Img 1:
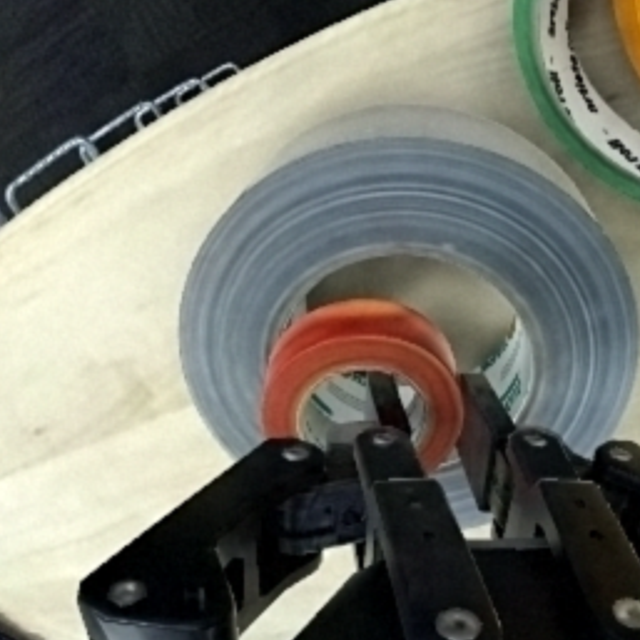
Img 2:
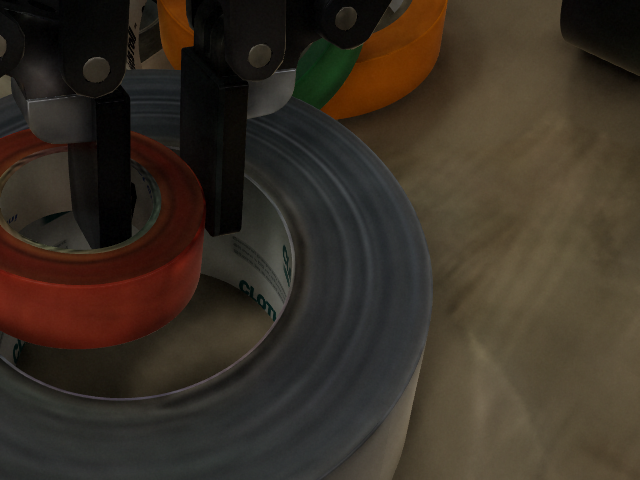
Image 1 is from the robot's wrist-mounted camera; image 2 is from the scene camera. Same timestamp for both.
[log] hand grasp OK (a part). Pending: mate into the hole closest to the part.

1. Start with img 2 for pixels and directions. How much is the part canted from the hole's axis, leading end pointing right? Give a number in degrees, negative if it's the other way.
-9
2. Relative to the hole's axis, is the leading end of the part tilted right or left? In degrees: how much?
Left, 9°
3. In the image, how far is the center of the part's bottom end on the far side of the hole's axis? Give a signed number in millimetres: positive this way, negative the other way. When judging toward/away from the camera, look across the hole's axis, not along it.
-2.3
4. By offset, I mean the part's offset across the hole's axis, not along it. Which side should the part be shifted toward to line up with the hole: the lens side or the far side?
the far side
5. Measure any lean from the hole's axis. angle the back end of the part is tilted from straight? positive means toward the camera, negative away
-4°
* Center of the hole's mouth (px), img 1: (404, 374)
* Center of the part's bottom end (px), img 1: (361, 382)
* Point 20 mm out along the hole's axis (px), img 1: (399, 417)
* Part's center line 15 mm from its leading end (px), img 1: (364, 413)
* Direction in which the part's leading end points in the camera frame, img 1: [-0.02, -0.63, 0.78]
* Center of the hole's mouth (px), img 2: (133, 258)
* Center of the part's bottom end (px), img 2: (80, 258)
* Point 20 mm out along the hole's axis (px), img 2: (124, 198)
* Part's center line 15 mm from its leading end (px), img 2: (80, 209)
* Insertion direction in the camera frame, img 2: [-0.05, 0.66, 0.75]
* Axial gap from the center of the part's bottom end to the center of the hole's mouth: 5.7 mm
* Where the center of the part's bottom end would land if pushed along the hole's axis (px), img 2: (84, 274)
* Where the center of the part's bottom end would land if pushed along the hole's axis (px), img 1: (363, 370)
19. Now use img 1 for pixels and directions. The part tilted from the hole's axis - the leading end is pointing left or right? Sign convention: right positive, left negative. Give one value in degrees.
-9
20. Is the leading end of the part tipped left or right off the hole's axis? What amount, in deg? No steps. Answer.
Left, 9°
